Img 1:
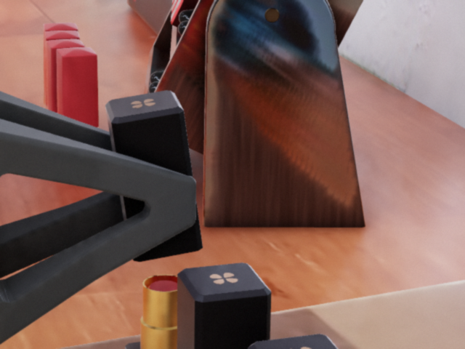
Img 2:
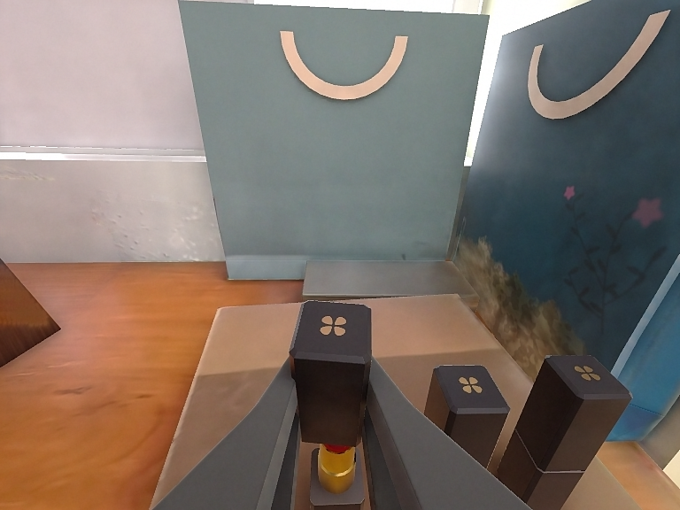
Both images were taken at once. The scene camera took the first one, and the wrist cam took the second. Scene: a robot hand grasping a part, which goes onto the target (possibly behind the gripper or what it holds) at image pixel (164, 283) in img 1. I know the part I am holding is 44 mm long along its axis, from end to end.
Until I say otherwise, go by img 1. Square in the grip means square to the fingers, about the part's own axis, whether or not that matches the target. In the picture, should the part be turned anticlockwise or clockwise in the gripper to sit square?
anticlockwise

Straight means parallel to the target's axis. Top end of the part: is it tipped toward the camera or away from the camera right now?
toward

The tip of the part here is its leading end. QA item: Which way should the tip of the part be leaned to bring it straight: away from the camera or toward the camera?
The tip should be leaned 2° toward the camera.

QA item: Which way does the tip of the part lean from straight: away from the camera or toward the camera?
The tip leans 2° away from the camera.

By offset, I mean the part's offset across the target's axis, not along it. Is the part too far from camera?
Yes

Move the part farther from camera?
No

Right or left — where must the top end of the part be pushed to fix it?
It must be pushed to the right.
